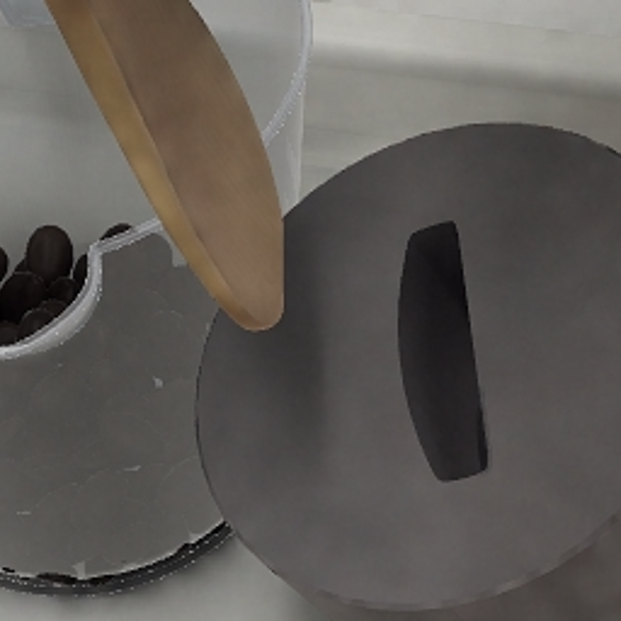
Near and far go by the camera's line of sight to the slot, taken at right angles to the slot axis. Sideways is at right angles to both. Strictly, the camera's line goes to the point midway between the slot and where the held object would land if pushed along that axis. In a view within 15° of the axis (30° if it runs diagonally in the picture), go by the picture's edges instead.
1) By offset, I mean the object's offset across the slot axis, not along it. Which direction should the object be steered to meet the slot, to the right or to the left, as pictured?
It should be steered to the right.
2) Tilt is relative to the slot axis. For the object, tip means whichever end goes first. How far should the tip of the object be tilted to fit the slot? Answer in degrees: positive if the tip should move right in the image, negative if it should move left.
+5°
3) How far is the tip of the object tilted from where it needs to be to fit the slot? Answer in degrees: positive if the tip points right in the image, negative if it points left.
-5°
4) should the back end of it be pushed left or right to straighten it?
left
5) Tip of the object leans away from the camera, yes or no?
No
